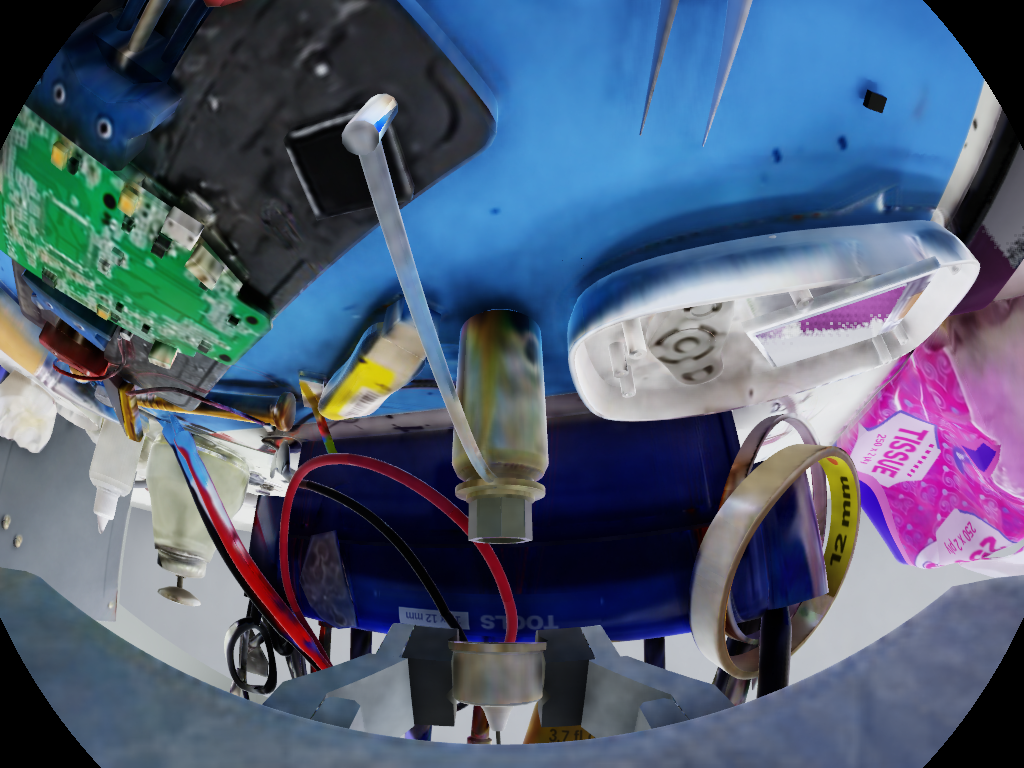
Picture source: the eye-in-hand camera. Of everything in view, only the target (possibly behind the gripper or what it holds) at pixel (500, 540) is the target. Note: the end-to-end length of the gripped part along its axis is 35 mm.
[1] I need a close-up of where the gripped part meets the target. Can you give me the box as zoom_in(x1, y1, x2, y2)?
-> zoom_in(340, 408, 700, 768)
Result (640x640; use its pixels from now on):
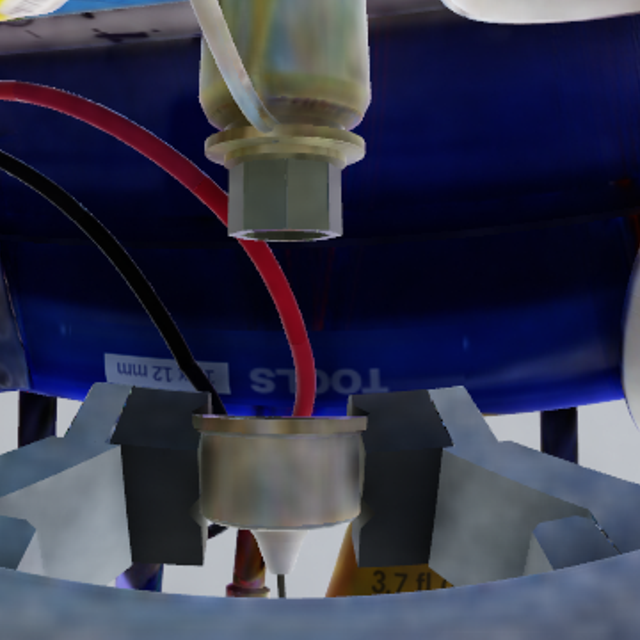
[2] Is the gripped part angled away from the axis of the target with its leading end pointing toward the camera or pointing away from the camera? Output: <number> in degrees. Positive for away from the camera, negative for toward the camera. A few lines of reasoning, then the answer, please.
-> Leading end at (279, 418)
20 mm back along its center line: (280, 578)
If it were straight, that would be at (282, 572)
The difference has a component of 7.4 px toward the camera
At about 2.89 px/mm, that's 7.4 / 2.89 = 2.6 mm
Its tail end leans asin(2.6 / 20) = 7° that way, so its leading end points away from the camera
Answer: +7
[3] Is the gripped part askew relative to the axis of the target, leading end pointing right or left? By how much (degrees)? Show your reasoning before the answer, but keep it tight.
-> Leading end at (279, 418)
20 mm back along its center line: (280, 578)
If it were straight, that would be at (282, 572)
The difference has a component of 1.9 px left
At about 8.99 px/mm, that's 1.9 / 8.99 = 0.2 mm
Its tail end leans asin(0.2 / 20) = 1° that way, so its leading end points right
Answer: right, 1°
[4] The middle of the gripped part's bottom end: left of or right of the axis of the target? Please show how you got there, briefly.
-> Leading end at (279, 418), target at (285, 235)
Gap along the axis ≈ 22.3 mm
Pushed straight on, it lands at (278, 234)
Its miss has a component of 6.6 px left
Scale that way ≈ 8.38 px/mm
Offset = 6.6 / 8.38 = 0.8 mm
Answer: left
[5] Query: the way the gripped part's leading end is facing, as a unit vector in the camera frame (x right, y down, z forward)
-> [-0.01, -0.80, 0.60]
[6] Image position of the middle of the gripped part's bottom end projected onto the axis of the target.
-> (286, 415)
